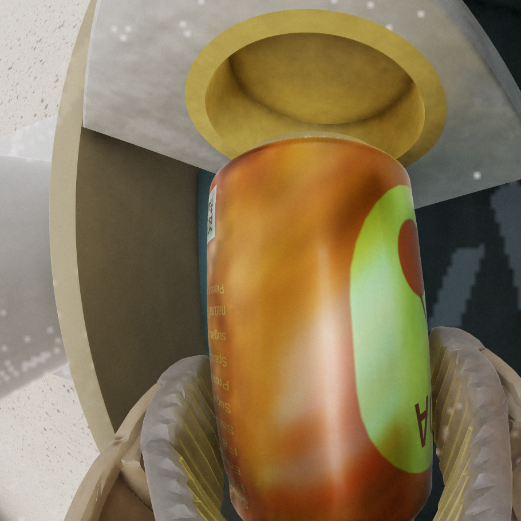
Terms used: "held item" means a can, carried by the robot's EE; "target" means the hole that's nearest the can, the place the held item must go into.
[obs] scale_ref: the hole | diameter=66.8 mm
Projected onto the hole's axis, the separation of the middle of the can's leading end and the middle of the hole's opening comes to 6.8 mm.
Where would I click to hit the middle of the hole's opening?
(313, 122)
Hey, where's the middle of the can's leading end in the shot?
(309, 169)
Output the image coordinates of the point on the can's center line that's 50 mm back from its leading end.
(317, 320)
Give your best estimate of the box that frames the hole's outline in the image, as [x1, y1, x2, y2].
[205, 32, 424, 175]
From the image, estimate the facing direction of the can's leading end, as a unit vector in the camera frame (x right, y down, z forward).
[-0.07, -0.97, 0.21]
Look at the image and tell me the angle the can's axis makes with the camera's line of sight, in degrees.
63 degrees
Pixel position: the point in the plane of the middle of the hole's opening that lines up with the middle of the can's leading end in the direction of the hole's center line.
(311, 153)
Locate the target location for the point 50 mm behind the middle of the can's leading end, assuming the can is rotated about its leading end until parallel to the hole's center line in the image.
(294, 319)
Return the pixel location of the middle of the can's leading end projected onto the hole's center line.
(310, 140)
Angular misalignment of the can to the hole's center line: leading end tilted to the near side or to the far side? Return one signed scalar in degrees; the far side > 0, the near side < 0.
-3
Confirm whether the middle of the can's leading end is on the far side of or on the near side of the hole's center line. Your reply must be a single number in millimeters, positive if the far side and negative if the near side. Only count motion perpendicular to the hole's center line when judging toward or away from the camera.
+17
